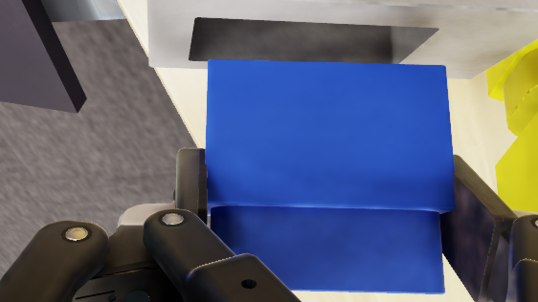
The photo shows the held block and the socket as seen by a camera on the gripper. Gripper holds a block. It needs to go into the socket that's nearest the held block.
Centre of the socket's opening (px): (304, 45)
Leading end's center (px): (317, 80)
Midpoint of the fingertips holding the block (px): (315, 178)
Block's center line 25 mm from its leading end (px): (319, 165)
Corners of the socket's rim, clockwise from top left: (194, 17), (441, 28), (393, 68), (188, 60)
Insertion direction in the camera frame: [0.01, -0.97, 0.25]
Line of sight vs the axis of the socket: 69°
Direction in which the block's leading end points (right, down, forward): [0.02, -0.96, 0.27]
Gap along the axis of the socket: 10.0 mm
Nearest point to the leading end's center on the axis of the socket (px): (305, 78)
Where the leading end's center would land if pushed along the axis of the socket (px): (316, 48)
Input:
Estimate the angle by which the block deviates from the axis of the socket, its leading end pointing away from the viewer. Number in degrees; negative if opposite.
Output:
1
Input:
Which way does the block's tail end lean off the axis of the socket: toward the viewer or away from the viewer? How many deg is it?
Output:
1° toward
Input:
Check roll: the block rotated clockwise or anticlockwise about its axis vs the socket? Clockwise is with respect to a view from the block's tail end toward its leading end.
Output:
Anticlockwise
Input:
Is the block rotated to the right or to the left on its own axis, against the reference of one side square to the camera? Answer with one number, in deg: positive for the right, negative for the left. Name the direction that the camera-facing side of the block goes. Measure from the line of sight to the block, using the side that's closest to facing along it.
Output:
10
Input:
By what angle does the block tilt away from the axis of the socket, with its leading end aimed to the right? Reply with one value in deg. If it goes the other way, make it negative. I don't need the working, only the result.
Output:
1
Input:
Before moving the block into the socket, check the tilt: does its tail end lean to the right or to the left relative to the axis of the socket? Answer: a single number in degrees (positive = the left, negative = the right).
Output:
1
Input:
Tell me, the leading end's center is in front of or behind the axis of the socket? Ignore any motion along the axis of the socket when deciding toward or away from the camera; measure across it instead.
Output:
Behind
